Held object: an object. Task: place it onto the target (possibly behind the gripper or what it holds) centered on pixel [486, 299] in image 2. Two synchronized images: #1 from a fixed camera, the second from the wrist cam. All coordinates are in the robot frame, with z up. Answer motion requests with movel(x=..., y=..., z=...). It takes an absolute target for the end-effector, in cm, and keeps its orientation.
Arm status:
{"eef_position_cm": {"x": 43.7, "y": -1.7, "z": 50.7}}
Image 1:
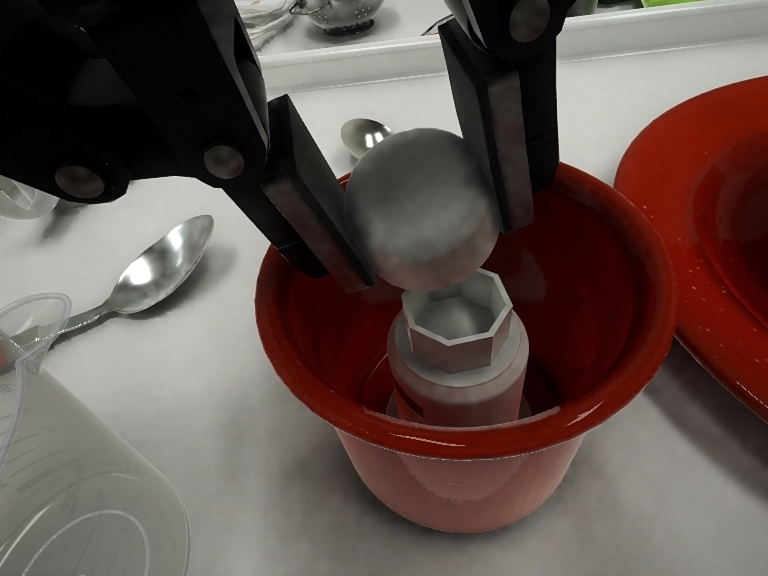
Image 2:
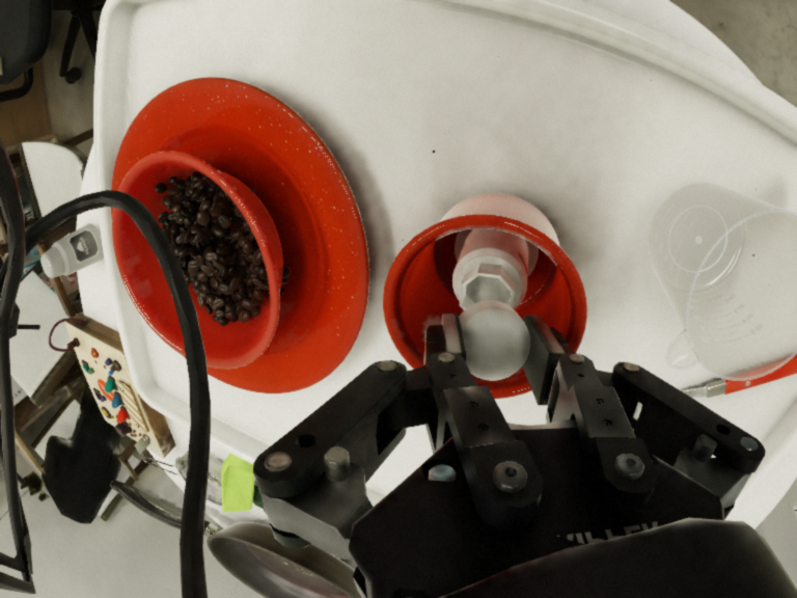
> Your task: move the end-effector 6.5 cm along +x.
movel(x=50.2, y=-1.7, z=50.7)
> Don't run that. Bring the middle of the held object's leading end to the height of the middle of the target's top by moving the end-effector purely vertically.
movel(x=43.7, y=-1.7, z=49.0)
